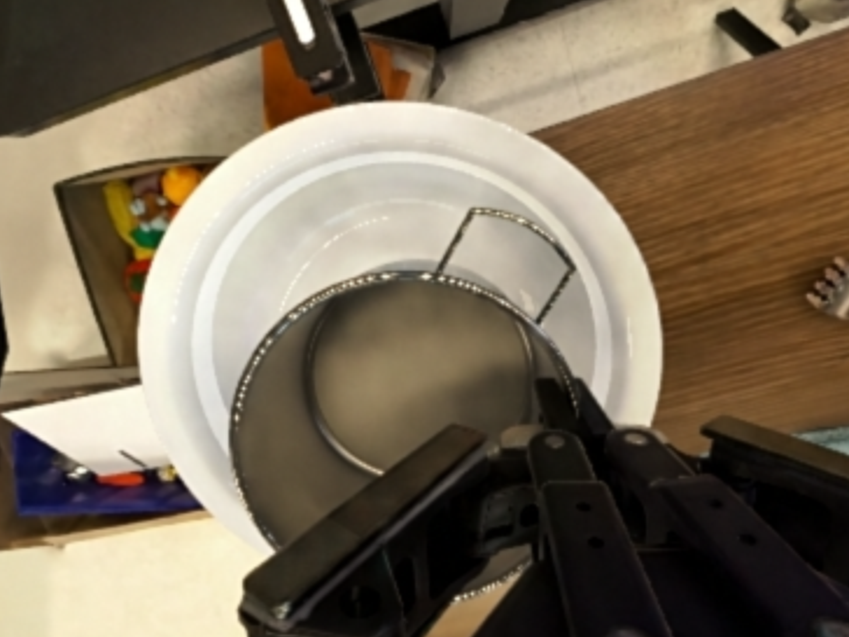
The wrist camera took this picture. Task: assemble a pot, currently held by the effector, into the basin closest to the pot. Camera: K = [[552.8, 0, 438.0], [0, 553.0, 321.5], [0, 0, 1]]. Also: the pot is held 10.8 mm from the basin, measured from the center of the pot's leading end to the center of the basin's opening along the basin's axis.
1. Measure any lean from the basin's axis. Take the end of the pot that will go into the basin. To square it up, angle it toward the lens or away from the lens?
Toward the lens

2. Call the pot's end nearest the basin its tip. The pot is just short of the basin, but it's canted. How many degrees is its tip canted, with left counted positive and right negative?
-2°

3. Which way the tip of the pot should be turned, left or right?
It should be turned to the left.

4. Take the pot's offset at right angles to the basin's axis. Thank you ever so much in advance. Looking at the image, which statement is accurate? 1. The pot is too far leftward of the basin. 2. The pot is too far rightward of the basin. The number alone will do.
2

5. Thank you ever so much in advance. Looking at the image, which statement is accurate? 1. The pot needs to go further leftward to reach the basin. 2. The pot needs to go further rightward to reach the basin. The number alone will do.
1

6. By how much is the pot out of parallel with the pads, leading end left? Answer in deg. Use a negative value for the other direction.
-1

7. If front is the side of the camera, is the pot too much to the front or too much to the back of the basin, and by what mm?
Too much to the front, 4.6 mm.

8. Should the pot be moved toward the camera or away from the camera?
away from the camera
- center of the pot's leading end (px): (419, 377)
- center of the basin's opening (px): (399, 374)
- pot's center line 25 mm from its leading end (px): (415, 399)
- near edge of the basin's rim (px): (433, 117)
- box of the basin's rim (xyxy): [153, 116, 643, 573]
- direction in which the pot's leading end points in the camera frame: [0.02, -0.20, 0.98]
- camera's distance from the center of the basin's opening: 22.4 cm
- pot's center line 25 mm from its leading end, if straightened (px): (417, 406)
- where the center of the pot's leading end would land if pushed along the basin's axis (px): (420, 366)
